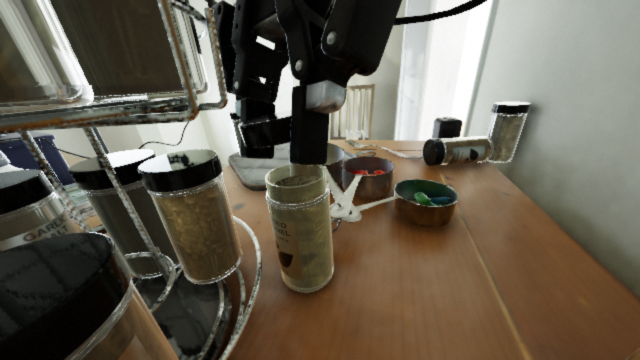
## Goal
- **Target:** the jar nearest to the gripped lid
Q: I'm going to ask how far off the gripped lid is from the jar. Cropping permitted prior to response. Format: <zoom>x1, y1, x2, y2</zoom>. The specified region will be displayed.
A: <zoom>210, 60, 350, 200</zoom>
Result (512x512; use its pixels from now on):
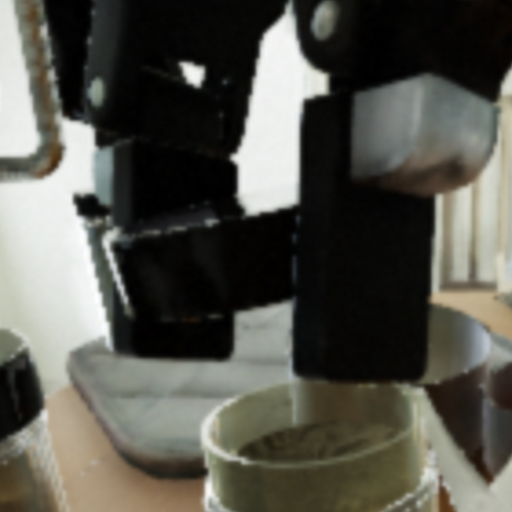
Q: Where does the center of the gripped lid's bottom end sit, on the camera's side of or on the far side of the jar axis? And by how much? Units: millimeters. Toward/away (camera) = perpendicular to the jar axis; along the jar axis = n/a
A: Camera's side, 0.9 mm
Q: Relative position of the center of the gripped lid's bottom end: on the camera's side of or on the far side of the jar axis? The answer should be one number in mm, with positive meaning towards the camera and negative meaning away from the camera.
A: 0.9
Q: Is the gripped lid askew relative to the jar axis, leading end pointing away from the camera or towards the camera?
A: Towards
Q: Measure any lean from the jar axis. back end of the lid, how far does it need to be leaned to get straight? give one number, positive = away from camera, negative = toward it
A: -3°
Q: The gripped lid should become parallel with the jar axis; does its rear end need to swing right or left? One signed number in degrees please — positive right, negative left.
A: 7
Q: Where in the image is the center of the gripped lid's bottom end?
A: (265, 278)
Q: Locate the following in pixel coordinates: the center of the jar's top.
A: (313, 415)
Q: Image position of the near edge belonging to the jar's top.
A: (322, 464)
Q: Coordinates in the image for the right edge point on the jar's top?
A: (423, 401)
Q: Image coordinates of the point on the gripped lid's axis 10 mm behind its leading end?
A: (248, 217)
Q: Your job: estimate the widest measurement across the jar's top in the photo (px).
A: 224 px
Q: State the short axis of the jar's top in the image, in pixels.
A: 87 px
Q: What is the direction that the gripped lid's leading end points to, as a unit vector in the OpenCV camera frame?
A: [0.19, 0.90, 0.39]
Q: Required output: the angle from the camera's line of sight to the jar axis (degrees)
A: 67 degrees
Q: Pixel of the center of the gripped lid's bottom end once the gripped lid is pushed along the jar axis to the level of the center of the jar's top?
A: (285, 421)
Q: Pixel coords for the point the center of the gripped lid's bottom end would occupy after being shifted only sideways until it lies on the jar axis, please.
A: (295, 274)
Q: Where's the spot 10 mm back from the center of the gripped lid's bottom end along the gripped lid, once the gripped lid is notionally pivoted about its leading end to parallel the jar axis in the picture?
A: (256, 216)
